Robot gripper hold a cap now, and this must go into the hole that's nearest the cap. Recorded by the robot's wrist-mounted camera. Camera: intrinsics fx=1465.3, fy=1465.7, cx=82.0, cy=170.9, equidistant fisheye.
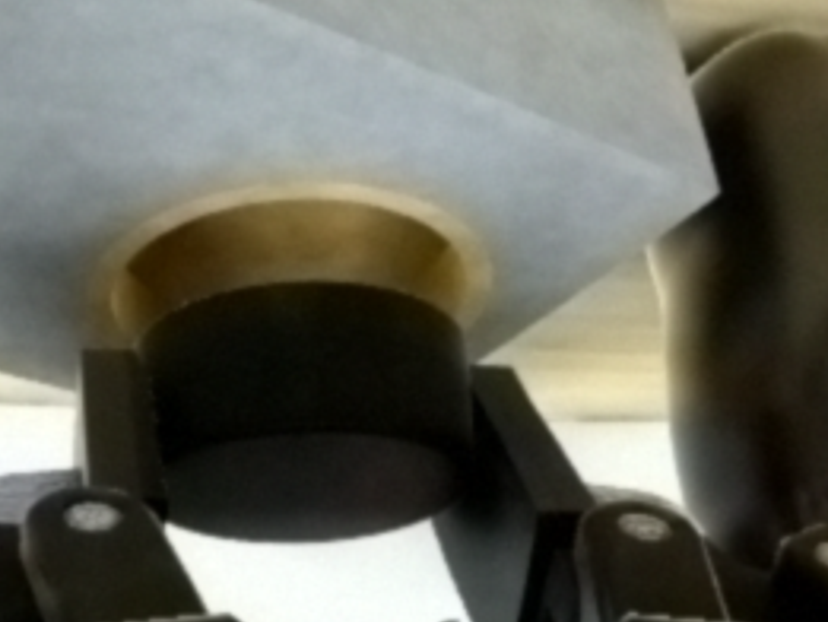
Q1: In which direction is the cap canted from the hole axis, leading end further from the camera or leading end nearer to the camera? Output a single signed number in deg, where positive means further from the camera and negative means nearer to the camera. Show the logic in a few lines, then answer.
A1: Leading end at (299, 358)
10 mm back along its center line: (302, 438)
If it were straight, that would be at (304, 436)
The difference has a component of 2.2 px further from the camera
At about 3.81 px/mm, that's 2.2 / 3.81 = 0.6 mm
Its back end leans asin(0.6 / 10) = 3° that way, so its leading end points nearer to the camera
So: -3
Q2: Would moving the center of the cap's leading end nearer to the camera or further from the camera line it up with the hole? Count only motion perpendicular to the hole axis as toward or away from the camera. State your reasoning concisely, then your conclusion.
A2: Leading end at (299, 358), hole at (290, 300)
Gap along the axis ≈ 11.6 mm
Pushed straight in, it lands at (293, 273)
Its miss has a component of 26.7 px nearer to the camera
Scale that way ≈ 4.28 px/mm
Offset = 26.7 / 4.28 = 6.2 mm
So: further
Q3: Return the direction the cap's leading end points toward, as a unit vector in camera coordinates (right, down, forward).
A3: [0.03, -0.84, 0.54]
